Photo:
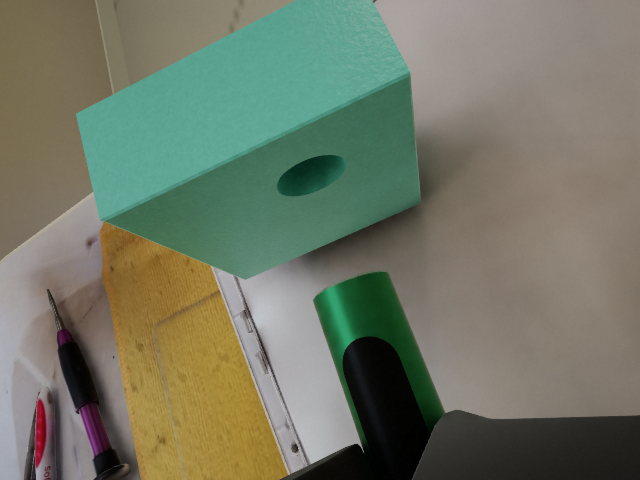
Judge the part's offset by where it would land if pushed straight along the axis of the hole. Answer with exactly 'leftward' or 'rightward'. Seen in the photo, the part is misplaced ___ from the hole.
leftward

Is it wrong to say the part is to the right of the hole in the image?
Yes

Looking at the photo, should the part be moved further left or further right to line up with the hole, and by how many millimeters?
Further right, 1.2 mm

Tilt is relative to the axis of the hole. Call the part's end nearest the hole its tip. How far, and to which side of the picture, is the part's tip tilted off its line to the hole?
2° to the right

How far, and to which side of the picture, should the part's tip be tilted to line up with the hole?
2° to the left

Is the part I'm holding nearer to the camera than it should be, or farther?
It's nearer than it should be.
